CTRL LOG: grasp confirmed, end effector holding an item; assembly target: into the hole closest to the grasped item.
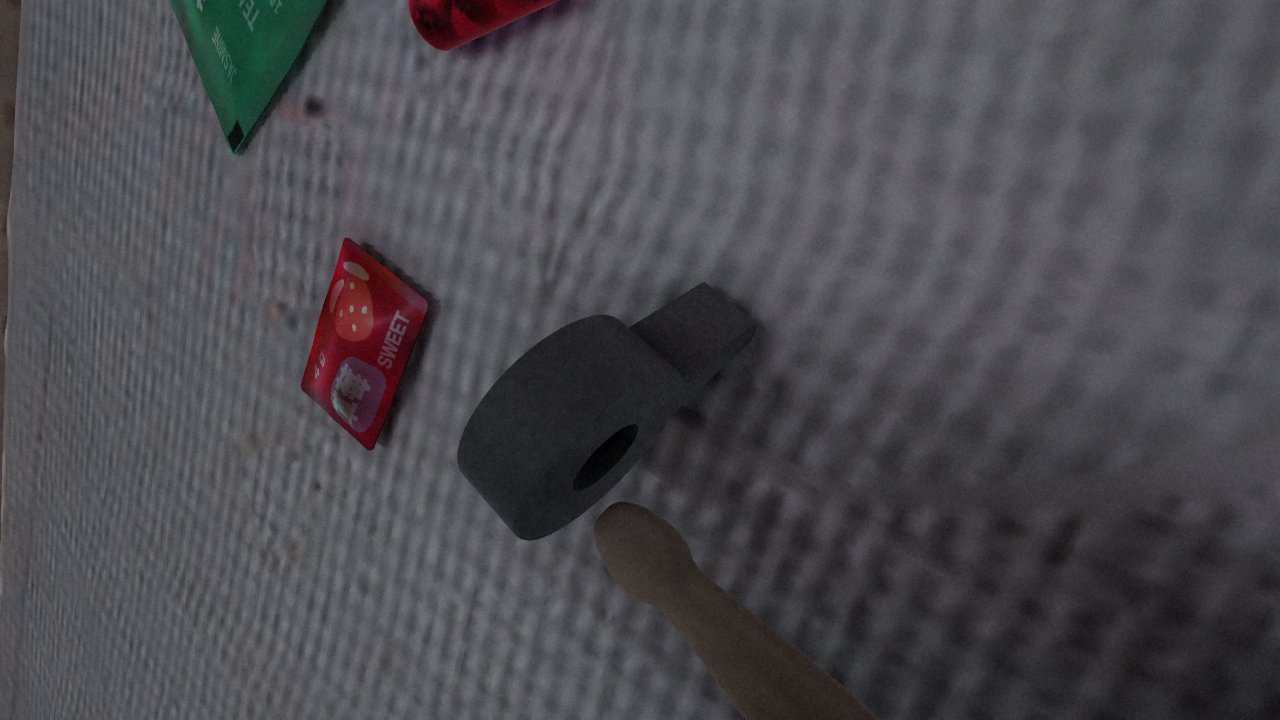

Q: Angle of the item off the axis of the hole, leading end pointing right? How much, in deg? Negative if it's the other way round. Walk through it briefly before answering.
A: Leading end at (603, 511)
30 mm back along its center line: (732, 642)
If it were straight, that would be at (731, 645)
The difference has a component of 2.2 px right
At about 6.38 px/mm, that's 2.2 / 6.38 = 0.3 mm
Its tail end leans asin(0.3 / 30) = 1° that way, so its leading end points left
=> -1

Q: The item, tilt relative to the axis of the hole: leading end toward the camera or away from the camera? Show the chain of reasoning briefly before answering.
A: If it were straight, the item would be seen about 78° from end-on
It's seen about 81° from end-on
Its tail end leans 81 - 78 = 3° away from the camera, so its leading end points toward the camera
=> toward

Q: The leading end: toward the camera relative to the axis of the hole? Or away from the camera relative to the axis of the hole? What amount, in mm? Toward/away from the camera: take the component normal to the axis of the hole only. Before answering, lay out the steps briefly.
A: Leading end at (603, 511), hole at (606, 457)
Gap along the axis ≈ 4.9 mm
Pushed straight in, it lands at (585, 492)
Its miss has a component of 9.0 px away from the camera
Scale that way ≈ 1.5 px/mm
Offset = 9.0 / 1.5 = 6.0 mm
=> away, 6.0 mm
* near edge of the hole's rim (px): (598, 447)
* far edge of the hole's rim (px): (613, 466)
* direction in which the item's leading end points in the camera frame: [-0.72, -0.64, 0.28]
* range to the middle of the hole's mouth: 10.1 cm
